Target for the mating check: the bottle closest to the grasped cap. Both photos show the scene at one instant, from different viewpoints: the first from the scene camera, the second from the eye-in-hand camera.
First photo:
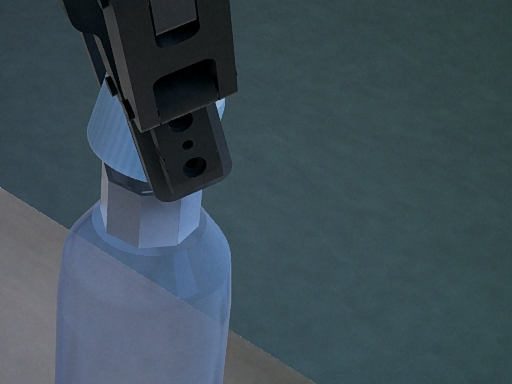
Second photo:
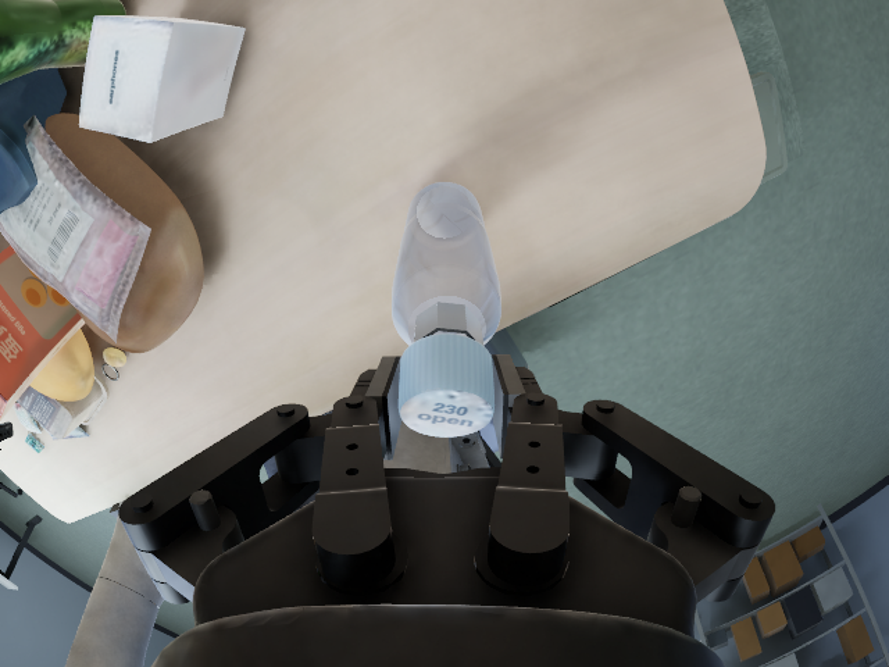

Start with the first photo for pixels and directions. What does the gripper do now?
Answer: Tilt the grasped cap's back end 13° to the left and 4° toward the viewer, pivoting on its leading end. Move the grasped cap 2 mm to the right and 1 mm away from the viewer. Then push it straight on.
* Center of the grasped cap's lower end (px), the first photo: [146, 148]
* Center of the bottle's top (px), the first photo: [152, 165]
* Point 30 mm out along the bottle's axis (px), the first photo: [158, 74]
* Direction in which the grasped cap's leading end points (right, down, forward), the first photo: [-0.31, 0.80, 0.52]
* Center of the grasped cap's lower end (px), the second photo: [446, 363]
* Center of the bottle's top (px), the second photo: [447, 357]
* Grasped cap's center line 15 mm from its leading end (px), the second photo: [446, 397]
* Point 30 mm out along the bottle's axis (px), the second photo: [448, 414]
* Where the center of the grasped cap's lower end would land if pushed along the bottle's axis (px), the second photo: [446, 352]
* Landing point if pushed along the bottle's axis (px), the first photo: [144, 167]
